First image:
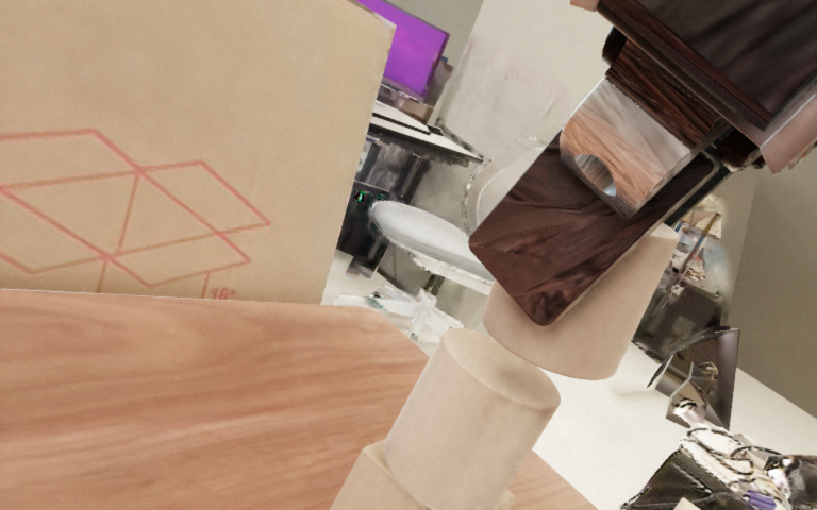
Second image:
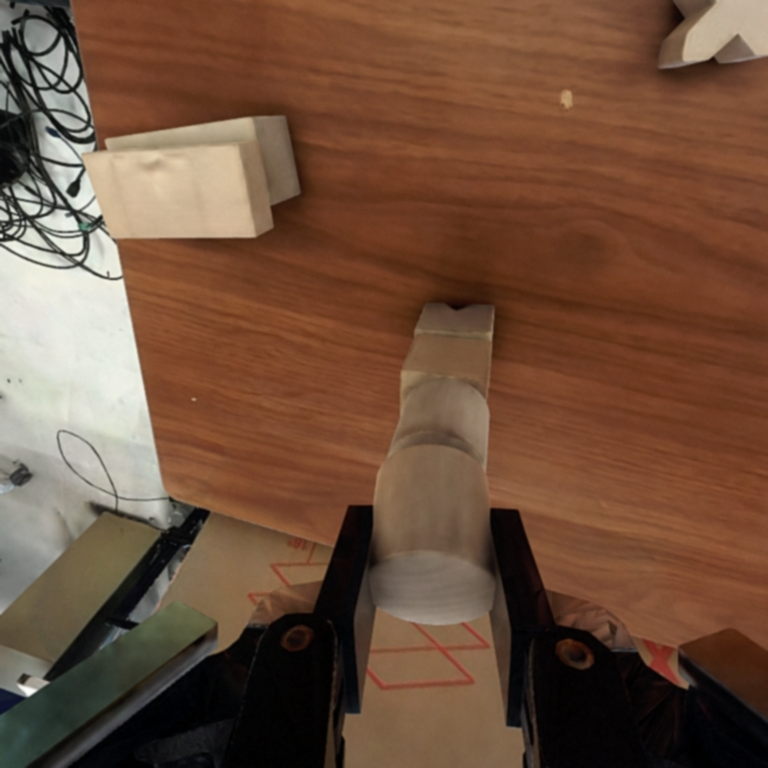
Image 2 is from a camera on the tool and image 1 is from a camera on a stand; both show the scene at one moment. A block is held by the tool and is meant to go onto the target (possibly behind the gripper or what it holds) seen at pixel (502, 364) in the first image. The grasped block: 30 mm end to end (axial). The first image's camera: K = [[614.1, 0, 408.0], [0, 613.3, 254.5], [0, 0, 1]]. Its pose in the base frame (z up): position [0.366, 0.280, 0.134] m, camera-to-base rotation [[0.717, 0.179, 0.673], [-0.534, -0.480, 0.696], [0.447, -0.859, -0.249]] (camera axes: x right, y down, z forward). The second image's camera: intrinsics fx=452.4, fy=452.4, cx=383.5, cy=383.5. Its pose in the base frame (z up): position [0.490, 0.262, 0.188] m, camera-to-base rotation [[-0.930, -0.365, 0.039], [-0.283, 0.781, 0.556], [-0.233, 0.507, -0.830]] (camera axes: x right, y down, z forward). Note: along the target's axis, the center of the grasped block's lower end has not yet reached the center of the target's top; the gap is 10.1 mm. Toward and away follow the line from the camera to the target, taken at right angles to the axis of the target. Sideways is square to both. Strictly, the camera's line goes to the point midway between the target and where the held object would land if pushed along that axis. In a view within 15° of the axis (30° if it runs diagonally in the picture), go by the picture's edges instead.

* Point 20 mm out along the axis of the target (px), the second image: [422, 526]
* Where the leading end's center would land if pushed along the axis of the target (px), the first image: [523, 380]
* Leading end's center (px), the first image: [547, 340]
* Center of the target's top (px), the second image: [434, 472]
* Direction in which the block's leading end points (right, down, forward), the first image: [-0.29, 0.90, 0.32]
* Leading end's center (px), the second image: [431, 482]
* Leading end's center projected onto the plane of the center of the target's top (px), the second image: [436, 457]
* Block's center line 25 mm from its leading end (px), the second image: [431, 571]
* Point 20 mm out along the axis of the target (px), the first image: [549, 285]

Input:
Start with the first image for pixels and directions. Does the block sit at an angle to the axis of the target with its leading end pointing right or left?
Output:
Right

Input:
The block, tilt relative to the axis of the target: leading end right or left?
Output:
Right

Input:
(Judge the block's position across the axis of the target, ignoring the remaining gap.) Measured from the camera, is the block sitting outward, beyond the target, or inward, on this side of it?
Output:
Inward

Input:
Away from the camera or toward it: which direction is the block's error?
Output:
Toward the camera.

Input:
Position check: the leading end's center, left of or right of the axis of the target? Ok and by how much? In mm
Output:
Right, 5.4 mm

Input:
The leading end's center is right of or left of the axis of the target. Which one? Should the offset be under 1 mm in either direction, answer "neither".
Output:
Right

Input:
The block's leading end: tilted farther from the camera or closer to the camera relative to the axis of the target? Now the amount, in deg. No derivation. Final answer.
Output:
Farther, 6.8°

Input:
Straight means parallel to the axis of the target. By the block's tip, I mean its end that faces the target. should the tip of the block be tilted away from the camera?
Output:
no

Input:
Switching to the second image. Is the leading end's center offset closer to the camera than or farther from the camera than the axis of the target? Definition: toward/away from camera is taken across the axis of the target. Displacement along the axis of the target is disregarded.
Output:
Closer

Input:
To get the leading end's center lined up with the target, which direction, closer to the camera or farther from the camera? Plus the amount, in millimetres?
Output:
Farther, 5.7 mm
